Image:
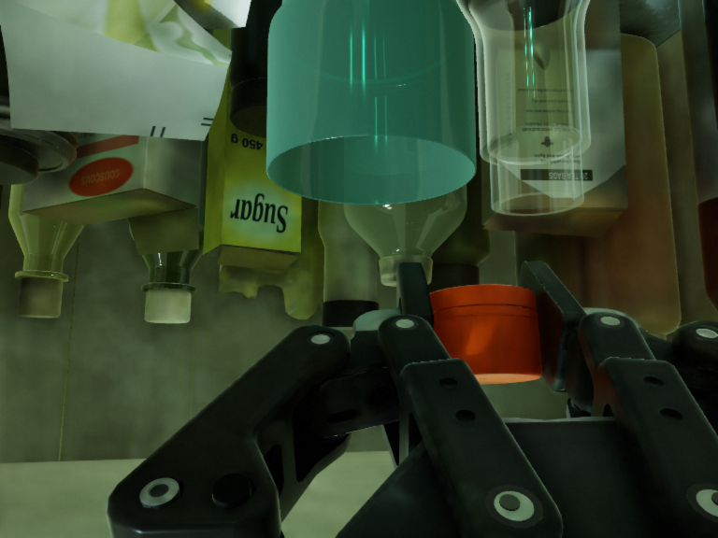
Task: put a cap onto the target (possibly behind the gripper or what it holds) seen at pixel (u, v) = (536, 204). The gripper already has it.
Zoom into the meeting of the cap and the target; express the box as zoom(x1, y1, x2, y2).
zoom(310, 140, 640, 470)
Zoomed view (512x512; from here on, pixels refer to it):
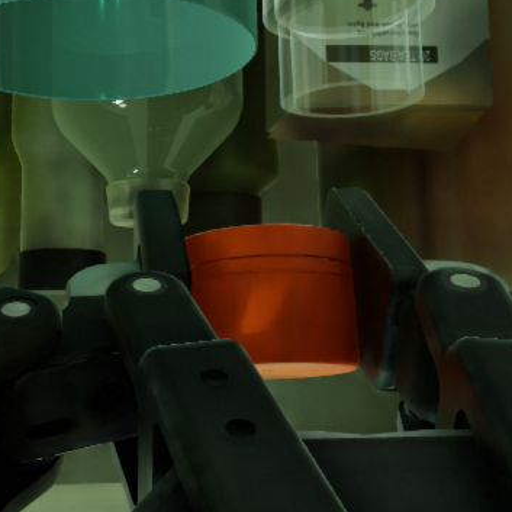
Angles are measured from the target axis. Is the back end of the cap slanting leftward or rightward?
It slants rightward.
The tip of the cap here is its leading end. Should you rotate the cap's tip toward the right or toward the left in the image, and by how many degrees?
Toward the right, 3°
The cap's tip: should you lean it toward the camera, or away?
toward
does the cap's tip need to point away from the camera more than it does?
no
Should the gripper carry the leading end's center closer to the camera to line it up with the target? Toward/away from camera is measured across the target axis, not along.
No
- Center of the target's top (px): (350, 100)
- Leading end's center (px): (257, 245)
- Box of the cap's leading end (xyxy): [170, 223, 348, 264]
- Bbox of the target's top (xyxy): [280, 80, 423, 117]
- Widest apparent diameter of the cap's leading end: 179 px
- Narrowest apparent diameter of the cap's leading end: 40 px
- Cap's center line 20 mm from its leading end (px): (265, 357)
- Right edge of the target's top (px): (424, 95)
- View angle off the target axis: 75°
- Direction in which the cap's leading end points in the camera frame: [-0.01, -0.96, 0.28]
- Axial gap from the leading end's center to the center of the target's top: 28.2 mm
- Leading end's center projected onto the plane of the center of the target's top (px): (253, 94)
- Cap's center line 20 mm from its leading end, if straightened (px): (261, 358)
